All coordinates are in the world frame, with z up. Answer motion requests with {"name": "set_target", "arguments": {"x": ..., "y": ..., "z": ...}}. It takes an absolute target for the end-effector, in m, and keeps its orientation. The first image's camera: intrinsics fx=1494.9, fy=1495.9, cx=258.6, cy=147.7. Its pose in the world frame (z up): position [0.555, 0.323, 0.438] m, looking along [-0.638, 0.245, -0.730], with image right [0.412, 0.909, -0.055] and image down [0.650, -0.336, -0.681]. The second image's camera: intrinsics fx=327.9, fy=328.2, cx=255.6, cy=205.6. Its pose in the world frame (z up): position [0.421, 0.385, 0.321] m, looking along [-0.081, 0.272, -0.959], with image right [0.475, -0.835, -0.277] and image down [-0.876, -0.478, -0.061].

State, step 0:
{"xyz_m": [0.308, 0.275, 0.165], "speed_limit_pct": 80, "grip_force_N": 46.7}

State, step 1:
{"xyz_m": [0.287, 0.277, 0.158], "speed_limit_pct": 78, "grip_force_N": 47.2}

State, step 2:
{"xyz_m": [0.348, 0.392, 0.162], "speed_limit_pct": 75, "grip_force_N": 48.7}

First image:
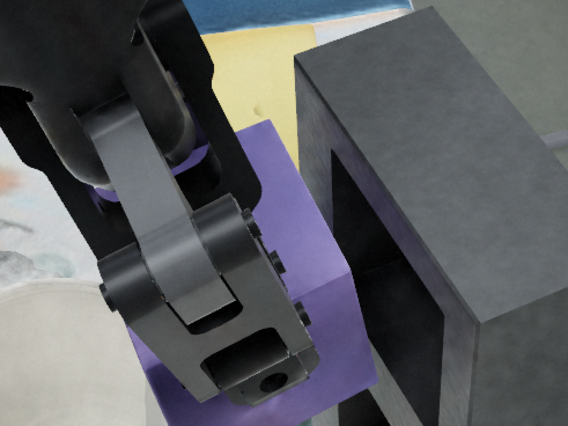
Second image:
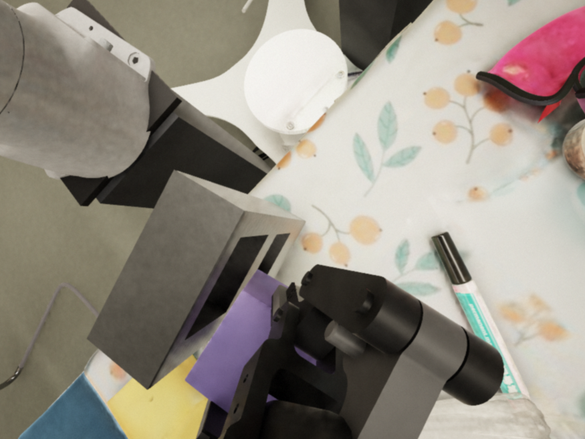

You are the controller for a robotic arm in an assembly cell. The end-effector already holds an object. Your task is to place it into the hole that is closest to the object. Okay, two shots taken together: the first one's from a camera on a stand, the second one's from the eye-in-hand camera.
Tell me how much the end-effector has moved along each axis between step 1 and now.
[0.061, 0.115, 0.004]
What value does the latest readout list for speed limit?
75%
